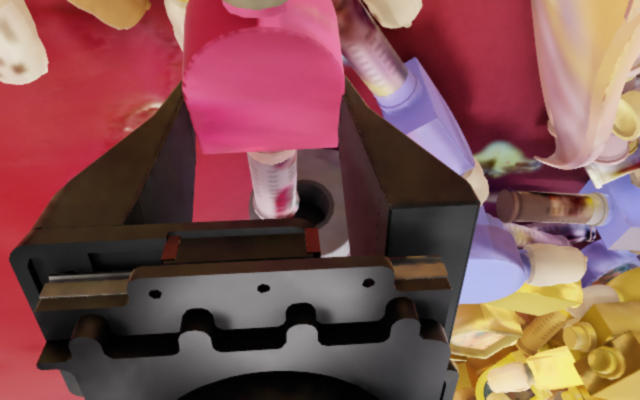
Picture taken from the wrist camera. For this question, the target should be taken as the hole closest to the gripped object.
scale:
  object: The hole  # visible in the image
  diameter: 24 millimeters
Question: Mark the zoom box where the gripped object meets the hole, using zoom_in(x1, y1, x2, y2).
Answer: zoom_in(180, 110, 370, 300)
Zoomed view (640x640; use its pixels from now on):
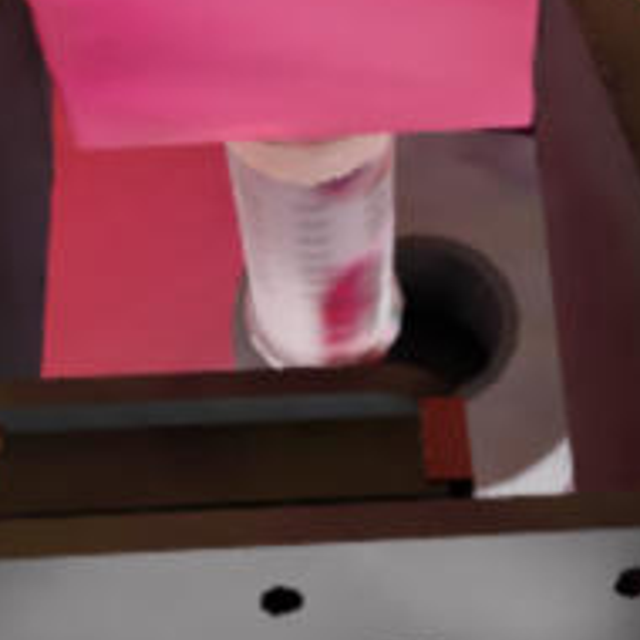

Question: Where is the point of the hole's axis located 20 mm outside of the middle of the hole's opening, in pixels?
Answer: [425, 260]

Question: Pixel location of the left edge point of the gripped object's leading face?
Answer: [246, 314]

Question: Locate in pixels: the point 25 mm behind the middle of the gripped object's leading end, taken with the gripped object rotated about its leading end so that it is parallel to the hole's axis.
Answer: [319, 235]

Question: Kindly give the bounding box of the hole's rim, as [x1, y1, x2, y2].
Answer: [342, 249, 502, 394]

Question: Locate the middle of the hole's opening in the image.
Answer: [422, 320]

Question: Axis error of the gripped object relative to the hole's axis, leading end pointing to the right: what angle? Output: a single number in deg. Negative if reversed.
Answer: 0

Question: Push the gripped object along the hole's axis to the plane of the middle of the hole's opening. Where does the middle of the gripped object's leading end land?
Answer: [324, 316]

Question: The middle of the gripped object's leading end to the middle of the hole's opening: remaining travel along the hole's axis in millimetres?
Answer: 1 mm

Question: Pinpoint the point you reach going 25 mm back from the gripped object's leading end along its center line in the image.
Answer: [317, 236]

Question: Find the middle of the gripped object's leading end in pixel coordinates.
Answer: [324, 313]

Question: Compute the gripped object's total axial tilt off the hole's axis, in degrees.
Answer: 1
